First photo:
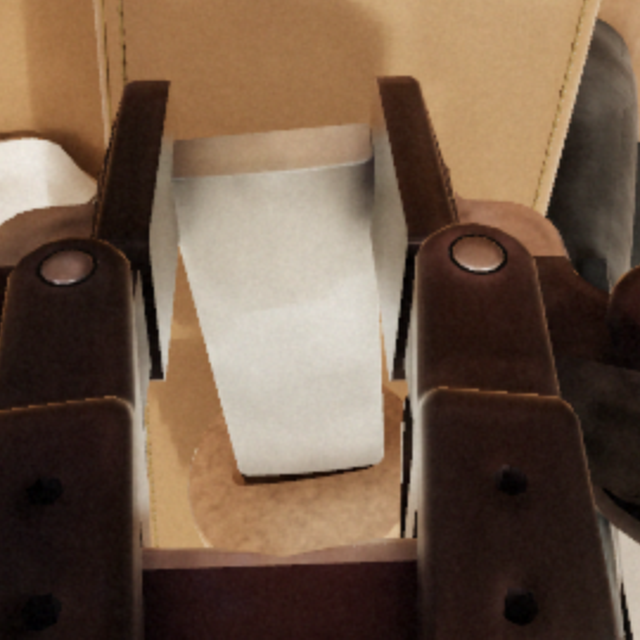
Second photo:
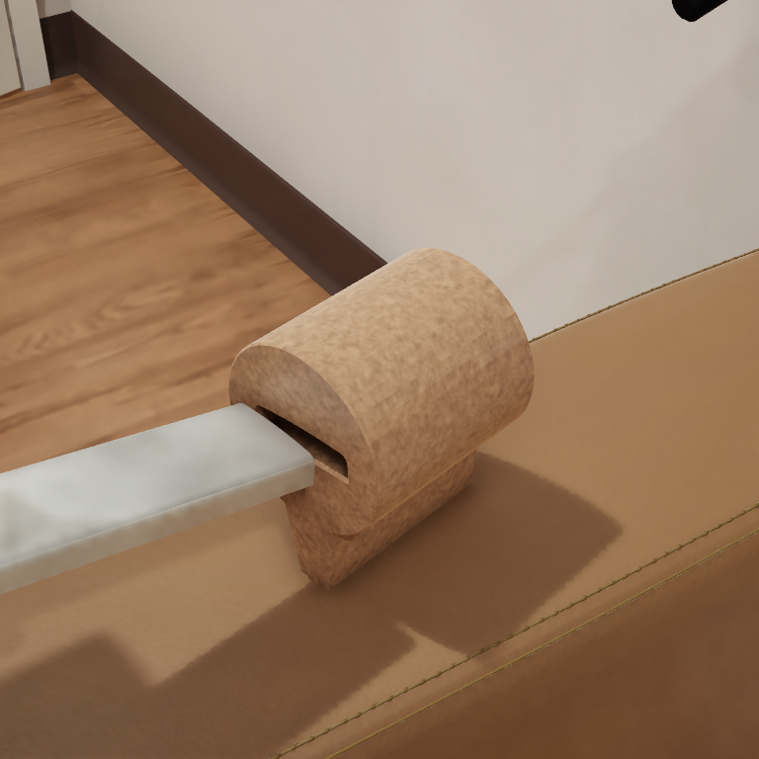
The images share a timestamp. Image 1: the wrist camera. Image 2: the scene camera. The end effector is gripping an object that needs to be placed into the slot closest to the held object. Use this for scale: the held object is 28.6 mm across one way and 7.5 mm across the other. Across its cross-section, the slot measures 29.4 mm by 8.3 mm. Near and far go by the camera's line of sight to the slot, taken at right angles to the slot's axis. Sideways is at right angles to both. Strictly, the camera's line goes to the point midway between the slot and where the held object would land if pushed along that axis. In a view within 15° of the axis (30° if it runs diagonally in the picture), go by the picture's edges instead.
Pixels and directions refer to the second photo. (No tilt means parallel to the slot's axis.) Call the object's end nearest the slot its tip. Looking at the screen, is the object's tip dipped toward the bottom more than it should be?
Yes
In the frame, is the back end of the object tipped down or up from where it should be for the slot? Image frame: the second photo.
up
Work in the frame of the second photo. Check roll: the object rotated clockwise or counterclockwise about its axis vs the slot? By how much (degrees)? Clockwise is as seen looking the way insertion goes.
Counterclockwise, 1°
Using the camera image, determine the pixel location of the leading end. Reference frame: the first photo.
[310, 454]
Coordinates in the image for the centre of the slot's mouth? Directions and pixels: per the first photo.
[303, 461]
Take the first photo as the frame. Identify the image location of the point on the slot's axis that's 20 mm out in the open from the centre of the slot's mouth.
[283, 397]
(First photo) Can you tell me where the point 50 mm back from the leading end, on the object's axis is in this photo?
[290, 315]
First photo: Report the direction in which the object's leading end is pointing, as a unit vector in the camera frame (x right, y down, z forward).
[0.07, 0.72, 0.69]
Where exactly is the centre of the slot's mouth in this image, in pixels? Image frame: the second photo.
[300, 441]
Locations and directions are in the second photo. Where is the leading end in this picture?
[276, 439]
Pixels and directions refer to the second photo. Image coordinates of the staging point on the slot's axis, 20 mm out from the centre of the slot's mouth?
[232, 486]
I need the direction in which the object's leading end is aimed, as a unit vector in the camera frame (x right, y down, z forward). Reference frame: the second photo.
[0.77, -0.23, 0.60]
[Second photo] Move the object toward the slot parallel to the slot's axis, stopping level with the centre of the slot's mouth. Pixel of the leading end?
[292, 429]
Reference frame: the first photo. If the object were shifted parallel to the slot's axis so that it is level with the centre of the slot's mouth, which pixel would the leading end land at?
[315, 469]
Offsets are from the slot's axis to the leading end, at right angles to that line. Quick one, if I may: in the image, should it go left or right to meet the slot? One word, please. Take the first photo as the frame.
left
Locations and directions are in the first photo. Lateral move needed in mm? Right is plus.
-1.7 mm
